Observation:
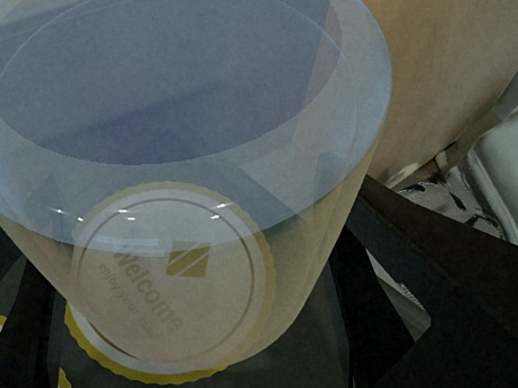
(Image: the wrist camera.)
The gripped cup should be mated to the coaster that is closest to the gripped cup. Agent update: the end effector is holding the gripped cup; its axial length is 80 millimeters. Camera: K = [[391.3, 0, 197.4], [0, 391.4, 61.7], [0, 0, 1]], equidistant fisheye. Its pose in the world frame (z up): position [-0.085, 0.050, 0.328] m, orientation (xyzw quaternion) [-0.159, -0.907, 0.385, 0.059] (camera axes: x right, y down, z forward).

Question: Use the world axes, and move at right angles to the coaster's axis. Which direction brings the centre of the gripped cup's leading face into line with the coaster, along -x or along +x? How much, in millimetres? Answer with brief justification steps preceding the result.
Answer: Move right ≈ -10.7 mm, along [-0.99, 0.11, 0.00]
Move to the far side ≈ 2.0 mm, along [-0.11, -0.99, 0.00]
x: -10.7 × -0.99 + 2.0 × -0.11 = 10.4 mm
=> +x, 10.4 mm
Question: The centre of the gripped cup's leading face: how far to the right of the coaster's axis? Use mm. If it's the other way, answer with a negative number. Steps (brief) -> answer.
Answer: Leading end at (192,251), coaster at (164,275)
Gap along the axis ≈ 27.3 mm
Pushed straight on, it lands at (194,274)
Its miss has a component of 30.1 px right
Scale that way ≈ 2.82 px/mm
Offset = 30.1 / 2.82 = 10.7 mm
=> 10.7
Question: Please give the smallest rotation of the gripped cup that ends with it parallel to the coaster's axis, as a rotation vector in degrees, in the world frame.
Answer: [-5, 0, 0]
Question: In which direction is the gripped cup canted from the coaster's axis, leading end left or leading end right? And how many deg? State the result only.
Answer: right, 1 degree
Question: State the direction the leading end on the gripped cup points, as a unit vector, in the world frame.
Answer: [-0.01, 0.09, -1.00]
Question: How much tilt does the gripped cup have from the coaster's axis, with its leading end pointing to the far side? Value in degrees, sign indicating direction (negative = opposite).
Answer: -5
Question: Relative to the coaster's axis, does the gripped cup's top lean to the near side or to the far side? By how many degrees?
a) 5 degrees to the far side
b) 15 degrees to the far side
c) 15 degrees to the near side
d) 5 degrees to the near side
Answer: a
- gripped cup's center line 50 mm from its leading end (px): (175,149)
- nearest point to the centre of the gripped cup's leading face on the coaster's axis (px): (155,253)
